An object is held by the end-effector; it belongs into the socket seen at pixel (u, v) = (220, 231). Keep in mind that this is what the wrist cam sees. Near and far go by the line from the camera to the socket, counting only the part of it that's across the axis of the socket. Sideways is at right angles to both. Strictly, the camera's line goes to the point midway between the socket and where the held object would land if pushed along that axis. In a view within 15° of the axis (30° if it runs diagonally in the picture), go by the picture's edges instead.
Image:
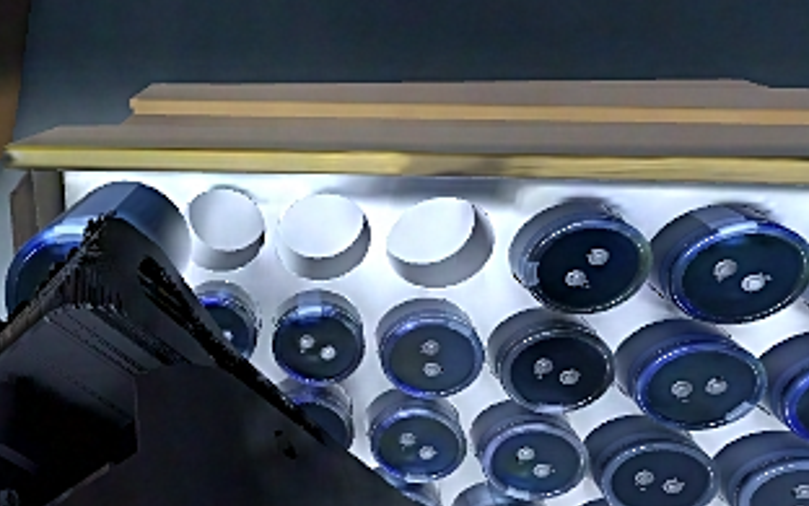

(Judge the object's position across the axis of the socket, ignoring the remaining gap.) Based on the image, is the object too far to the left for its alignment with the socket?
Yes
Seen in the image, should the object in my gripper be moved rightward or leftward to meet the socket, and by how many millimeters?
Rightward, 27 mm
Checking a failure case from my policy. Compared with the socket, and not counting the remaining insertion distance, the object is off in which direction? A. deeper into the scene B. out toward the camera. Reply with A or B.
B
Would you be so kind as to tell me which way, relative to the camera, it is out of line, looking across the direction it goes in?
Toward the camera
